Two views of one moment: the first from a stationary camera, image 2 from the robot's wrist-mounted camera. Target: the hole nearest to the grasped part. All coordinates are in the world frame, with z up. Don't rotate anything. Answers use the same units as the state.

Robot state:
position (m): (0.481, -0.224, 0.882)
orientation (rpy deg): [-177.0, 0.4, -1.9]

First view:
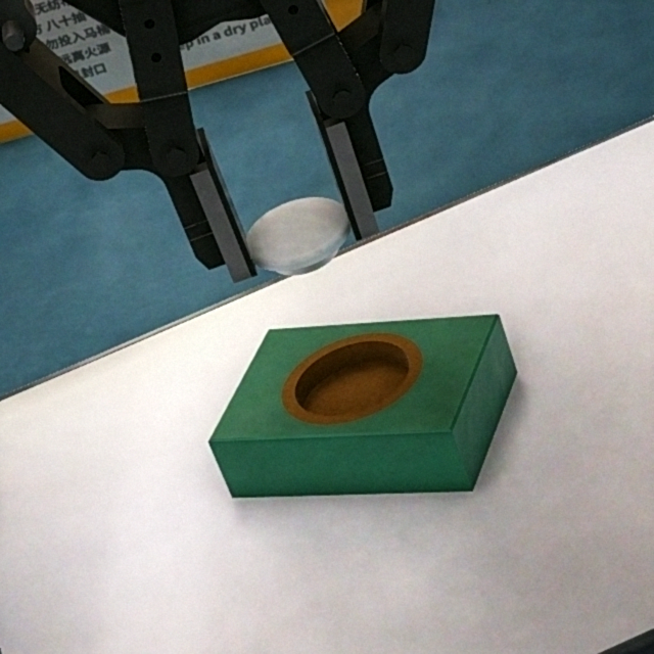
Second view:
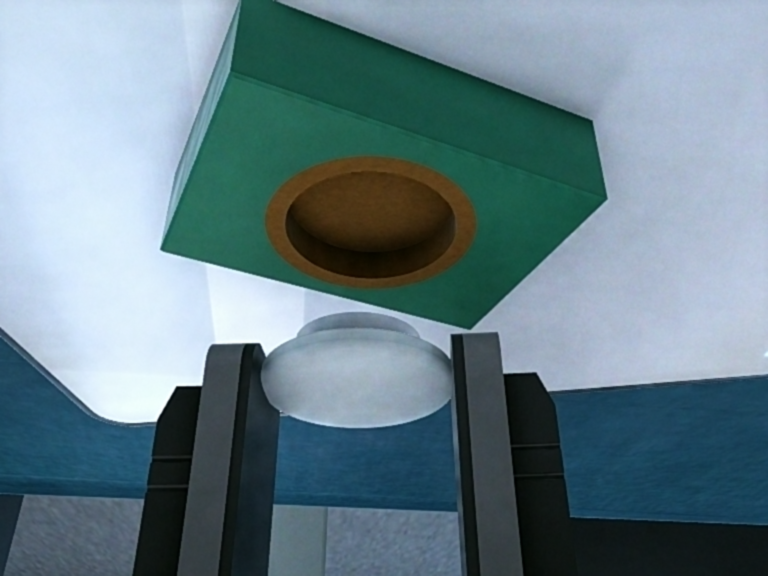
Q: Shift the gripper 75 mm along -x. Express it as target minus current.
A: (-0.075, 0.000, 0.000)
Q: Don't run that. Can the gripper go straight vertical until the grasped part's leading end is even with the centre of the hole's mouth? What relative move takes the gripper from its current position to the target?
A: (0.000, 0.000, -0.033)
